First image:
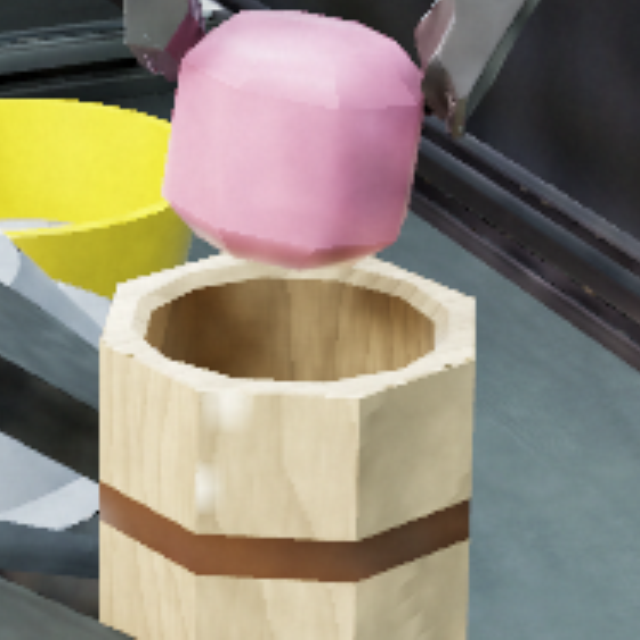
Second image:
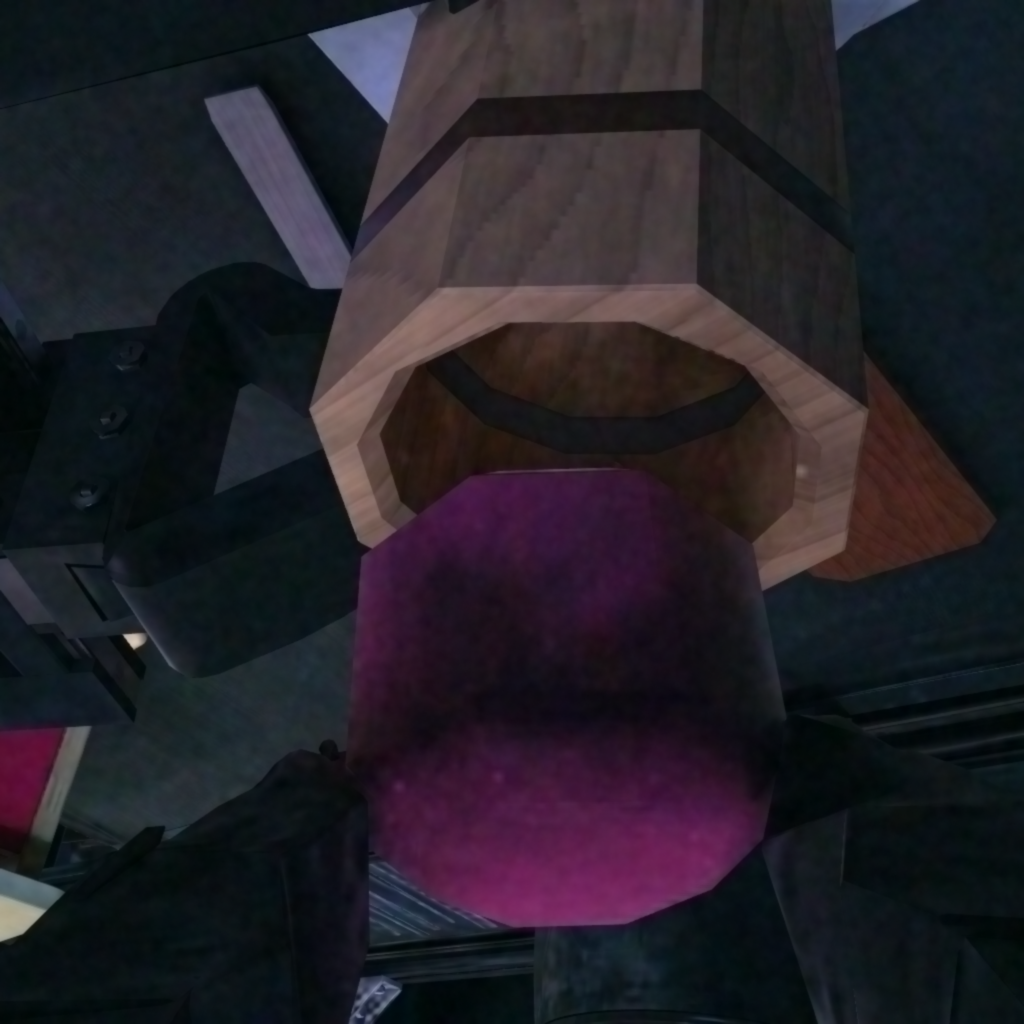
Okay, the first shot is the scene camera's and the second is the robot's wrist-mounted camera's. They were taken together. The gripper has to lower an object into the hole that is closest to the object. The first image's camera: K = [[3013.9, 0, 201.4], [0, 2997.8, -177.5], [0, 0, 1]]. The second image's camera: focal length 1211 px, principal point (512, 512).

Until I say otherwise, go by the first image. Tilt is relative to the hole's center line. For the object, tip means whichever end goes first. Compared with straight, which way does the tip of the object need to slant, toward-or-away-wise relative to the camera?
Away from the camera

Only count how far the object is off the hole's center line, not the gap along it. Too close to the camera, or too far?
Too far.

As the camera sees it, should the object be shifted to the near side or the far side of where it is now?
the near side

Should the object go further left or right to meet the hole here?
right

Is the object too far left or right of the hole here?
left

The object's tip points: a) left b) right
a

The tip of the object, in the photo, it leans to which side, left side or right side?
left
